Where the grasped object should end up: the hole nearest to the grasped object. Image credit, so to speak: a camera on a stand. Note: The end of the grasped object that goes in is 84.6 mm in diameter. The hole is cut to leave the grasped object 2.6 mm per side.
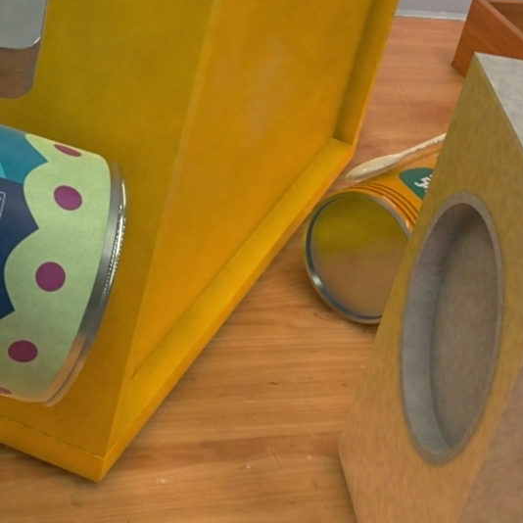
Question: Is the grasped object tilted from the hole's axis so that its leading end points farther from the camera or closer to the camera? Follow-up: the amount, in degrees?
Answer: Farther, 4 degrees
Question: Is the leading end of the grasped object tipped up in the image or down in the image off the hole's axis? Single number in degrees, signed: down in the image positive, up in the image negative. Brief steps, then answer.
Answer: Leading end at (82, 283)
20 mm back along its center line: (24, 267)
If it were straight, that would be at (21, 276)
The difference has a component of 9.9 px up in the image
At about 3.05 px/mm, that's 9.9 / 3.05 = 3.2 mm
Its back end leans asin(3.2 / 20) = 9° that way, so its leading end points down in the image
=> 9
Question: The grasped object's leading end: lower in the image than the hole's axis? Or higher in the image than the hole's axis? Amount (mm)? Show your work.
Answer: Leading end at (82, 283), hole at (447, 327)
Gap along the axis ≈ 131.0 mm
Pushed straight in, it lands at (448, 326)
Its miss has a component of 0.9 px up in the image
Scale that way ≈ 2.8 px/mm
Offset = 0.9 / 2.8 = 0.3 mm
=> Higher, 0.3 mm
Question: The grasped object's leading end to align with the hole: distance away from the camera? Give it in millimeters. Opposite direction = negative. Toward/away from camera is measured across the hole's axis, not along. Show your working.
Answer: Leading end at (82, 283), hole at (447, 327)
Gap along the axis ≈ 131.0 mm
Pushed straight in, it lands at (448, 326)
Its miss has a component of 0.6 px closer to the camera
Scale that way ≈ 1.01 px/mm
Offset = 0.6 / 1.01 = 0.6 mm
=> 0.6
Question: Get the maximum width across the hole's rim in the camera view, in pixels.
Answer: 252 px
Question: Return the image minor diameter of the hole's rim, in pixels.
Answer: 91 px
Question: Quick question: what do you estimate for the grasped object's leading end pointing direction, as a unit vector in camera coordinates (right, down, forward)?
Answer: [0.88, 0.26, 0.39]
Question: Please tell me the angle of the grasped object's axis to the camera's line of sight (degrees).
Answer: 77 degrees
